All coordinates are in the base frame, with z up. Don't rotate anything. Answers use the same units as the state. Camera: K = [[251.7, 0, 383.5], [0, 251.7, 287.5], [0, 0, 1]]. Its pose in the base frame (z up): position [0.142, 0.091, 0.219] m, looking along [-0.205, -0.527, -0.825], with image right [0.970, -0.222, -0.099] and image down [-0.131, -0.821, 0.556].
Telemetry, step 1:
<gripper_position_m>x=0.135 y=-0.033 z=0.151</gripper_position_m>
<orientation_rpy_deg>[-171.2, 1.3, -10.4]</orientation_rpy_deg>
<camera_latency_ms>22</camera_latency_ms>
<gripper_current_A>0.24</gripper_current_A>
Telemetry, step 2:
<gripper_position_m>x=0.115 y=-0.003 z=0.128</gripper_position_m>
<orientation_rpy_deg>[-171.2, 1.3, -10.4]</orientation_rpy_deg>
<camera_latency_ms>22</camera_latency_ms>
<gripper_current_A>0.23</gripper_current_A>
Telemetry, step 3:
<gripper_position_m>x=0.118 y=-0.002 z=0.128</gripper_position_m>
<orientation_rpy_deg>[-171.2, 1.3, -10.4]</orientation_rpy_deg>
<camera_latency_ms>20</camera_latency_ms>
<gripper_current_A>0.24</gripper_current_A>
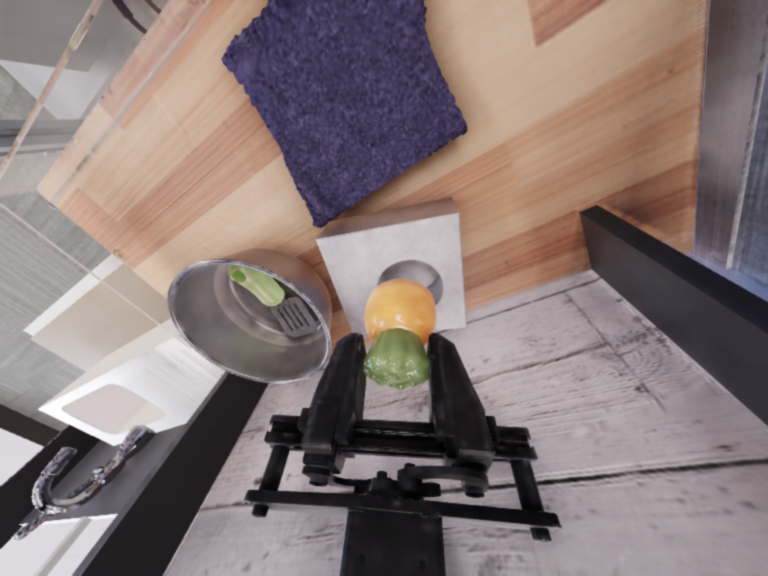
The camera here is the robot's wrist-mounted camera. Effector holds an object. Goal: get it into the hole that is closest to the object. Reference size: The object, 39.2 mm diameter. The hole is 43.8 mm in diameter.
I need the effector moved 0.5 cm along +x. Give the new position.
x=0.123 y=-0.002 z=0.128
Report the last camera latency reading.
20 ms
